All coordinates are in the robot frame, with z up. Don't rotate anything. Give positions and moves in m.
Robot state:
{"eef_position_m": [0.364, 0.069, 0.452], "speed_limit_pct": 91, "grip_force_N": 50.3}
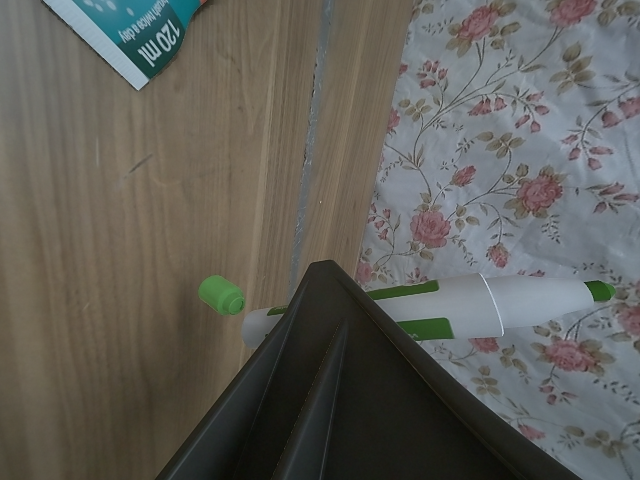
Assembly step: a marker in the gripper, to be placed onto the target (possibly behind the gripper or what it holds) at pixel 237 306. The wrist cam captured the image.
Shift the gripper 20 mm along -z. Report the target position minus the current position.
[0.000, 0.000, -0.020]
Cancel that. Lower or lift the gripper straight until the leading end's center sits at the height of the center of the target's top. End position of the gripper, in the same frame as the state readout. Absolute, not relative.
[0.364, 0.069, 0.429]
